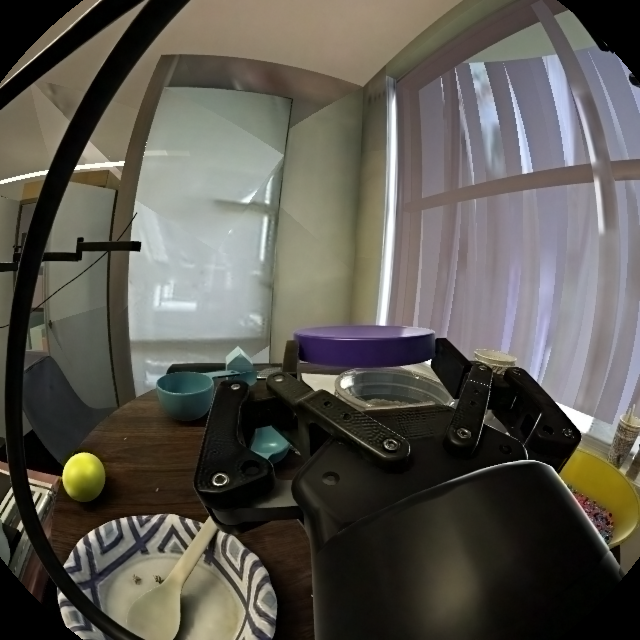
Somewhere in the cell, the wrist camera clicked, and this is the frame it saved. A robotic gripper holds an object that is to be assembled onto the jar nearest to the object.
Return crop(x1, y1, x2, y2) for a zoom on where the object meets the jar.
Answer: crop(180, 230, 530, 580)
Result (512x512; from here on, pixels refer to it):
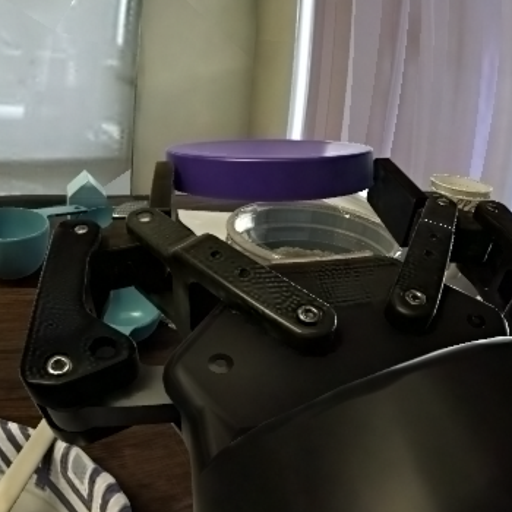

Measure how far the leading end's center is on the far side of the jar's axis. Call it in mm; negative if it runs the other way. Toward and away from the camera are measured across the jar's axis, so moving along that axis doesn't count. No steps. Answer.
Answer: -9.5

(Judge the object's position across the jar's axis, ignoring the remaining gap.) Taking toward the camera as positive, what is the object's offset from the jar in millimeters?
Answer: 9.5 mm

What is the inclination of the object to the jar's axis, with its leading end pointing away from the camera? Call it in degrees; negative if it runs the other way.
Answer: -4

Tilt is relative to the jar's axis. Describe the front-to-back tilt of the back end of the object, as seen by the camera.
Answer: Leaning away from the camera

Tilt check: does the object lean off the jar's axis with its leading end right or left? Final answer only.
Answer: right

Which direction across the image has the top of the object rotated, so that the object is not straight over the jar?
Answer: Left

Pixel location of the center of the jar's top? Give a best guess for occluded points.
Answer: [316, 226]

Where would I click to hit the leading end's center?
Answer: [269, 178]

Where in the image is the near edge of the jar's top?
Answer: [316, 263]

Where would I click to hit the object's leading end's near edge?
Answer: [255, 201]

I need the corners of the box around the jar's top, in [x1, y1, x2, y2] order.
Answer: [229, 199, 400, 265]

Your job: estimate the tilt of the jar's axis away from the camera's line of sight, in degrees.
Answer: 70°

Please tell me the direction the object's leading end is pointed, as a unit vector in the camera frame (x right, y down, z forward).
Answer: [0.01, 1.00, 0.05]

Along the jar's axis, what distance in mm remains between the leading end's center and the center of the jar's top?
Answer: 23.0 mm

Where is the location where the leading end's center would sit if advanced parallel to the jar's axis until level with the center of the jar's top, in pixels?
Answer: [263, 225]
